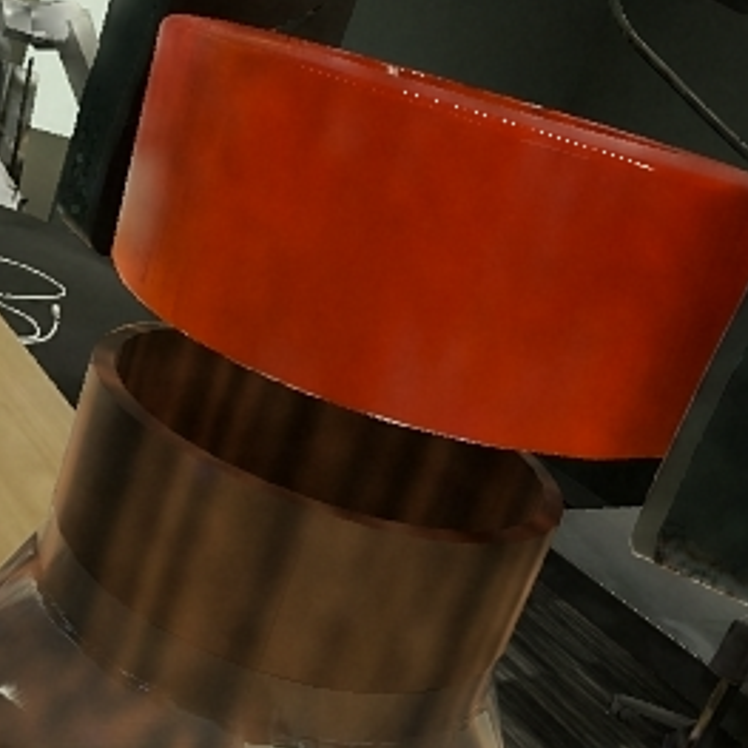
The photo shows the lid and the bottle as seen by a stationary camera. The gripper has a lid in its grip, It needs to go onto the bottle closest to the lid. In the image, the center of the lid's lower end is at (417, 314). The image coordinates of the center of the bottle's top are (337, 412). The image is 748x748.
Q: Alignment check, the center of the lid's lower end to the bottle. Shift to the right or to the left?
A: left
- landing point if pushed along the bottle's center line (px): (374, 427)
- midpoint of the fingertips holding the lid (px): (379, 405)
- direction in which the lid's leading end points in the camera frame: [-0.26, 0.92, 0.30]

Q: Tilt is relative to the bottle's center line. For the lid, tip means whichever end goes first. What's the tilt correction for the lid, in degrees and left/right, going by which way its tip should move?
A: 4° left

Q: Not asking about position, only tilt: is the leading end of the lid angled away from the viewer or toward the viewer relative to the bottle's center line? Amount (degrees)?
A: away, 5°

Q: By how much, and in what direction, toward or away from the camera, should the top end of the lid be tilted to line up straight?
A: 5° away from the camera
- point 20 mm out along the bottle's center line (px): (428, 164)

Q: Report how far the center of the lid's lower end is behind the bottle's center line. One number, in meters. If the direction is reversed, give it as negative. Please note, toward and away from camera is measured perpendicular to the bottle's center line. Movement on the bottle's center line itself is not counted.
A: 0.000

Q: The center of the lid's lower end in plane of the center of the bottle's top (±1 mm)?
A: no
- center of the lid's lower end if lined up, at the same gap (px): (379, 298)
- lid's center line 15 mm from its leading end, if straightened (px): (491, 118)
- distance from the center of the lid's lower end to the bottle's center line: 0.003 m
